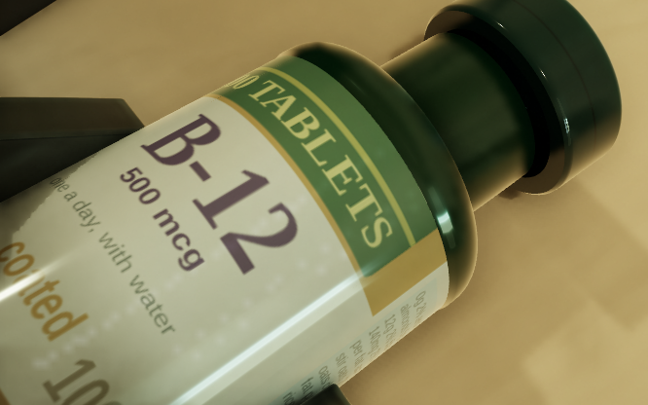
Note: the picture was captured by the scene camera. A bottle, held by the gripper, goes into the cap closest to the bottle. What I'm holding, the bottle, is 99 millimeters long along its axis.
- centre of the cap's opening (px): (489, 105)
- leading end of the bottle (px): (475, 107)
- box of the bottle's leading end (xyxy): [422, 32, 535, 178]
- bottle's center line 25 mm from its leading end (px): (368, 176)
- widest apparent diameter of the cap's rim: 169 px
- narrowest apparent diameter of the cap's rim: 83 px
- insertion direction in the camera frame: [0.73, -0.47, 0.50]
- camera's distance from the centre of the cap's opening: 16.1 cm
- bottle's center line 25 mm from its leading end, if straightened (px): (367, 176)
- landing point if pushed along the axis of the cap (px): (480, 104)

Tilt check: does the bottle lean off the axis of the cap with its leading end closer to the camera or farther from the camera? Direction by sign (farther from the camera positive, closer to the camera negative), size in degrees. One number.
1

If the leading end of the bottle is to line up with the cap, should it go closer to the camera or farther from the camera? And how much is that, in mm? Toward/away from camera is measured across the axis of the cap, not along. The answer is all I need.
2.9 mm closer

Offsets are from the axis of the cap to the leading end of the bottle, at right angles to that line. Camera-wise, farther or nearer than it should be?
Farther
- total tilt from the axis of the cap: 1 degree
